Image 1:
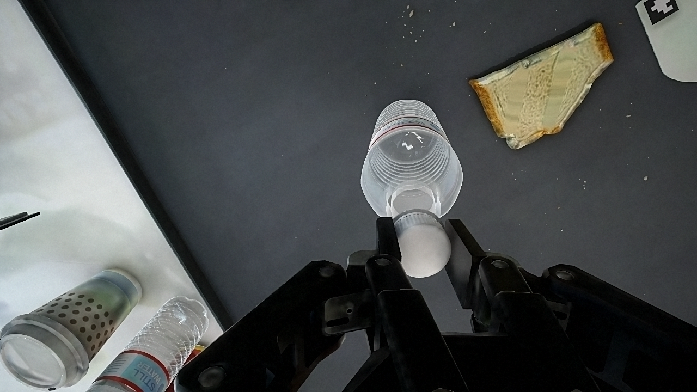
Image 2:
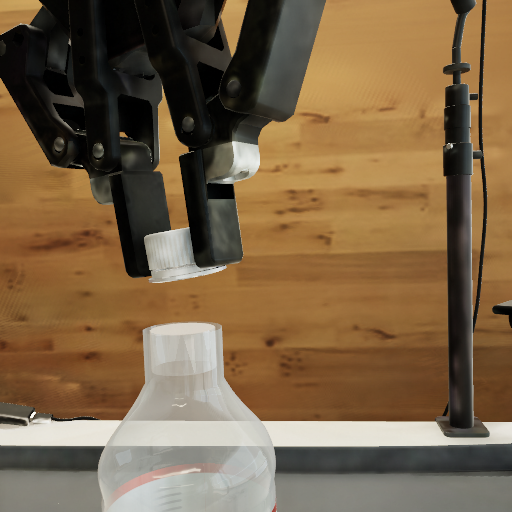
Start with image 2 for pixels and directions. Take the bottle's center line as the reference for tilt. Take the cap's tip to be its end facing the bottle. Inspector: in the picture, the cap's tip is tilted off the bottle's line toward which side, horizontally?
Right

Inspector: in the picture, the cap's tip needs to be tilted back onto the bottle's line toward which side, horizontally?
Left

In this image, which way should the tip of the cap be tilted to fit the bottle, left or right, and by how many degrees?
Left, 8 degrees

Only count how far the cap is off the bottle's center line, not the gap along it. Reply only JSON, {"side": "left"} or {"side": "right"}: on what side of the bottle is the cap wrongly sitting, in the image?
{"side": "right"}

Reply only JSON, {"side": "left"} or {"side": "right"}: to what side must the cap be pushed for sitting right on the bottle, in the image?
{"side": "left"}

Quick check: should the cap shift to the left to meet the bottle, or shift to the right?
It should shift to the left.

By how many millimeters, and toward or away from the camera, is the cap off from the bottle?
4.7 mm away from the camera.

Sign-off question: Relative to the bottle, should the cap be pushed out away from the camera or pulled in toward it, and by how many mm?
In toward the camera, 4.7 mm

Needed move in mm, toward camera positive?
4.7 mm
